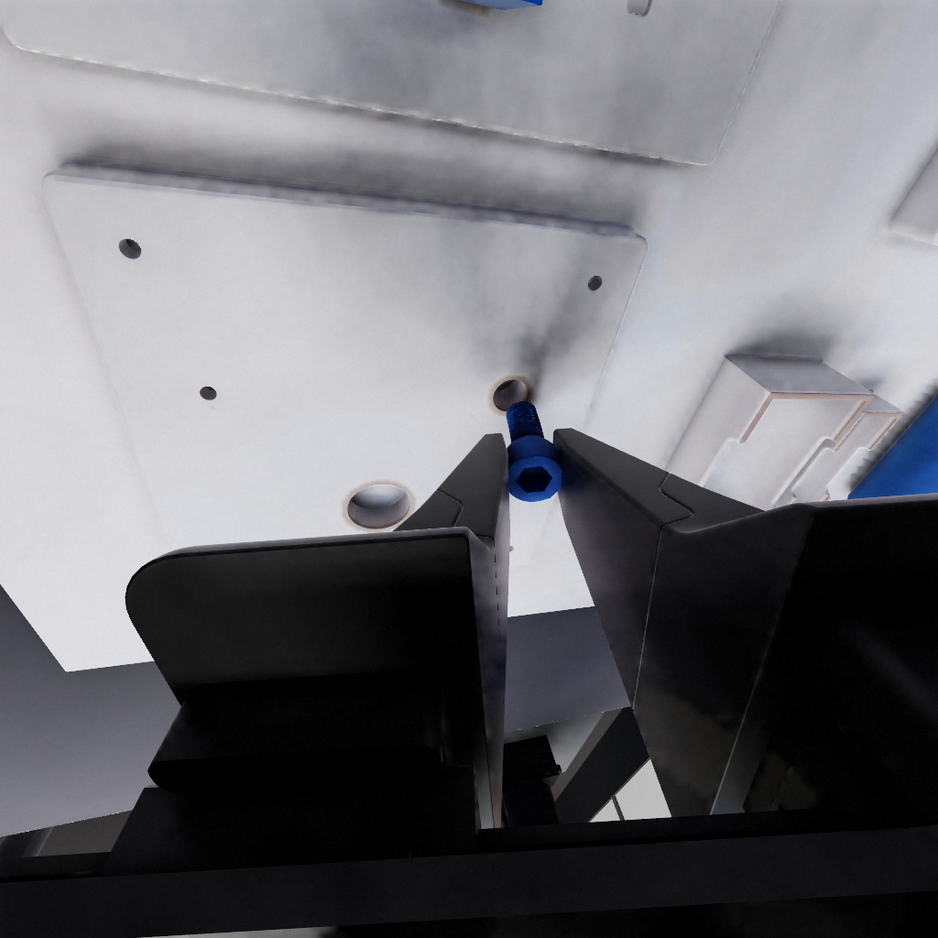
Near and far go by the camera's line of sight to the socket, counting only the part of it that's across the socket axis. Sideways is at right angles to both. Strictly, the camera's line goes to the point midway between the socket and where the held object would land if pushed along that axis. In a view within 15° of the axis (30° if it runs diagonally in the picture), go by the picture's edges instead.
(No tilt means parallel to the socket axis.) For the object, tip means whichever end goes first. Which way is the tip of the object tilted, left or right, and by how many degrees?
Right, 8 degrees
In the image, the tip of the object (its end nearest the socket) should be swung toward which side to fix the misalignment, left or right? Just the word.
left
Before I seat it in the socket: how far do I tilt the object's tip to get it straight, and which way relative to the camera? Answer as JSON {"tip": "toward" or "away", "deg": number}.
{"tip": "toward", "deg": 11}
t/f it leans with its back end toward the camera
true
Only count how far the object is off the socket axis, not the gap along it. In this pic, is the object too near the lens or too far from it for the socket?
Too far
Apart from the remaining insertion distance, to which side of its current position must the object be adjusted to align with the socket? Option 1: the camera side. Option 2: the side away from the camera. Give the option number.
1
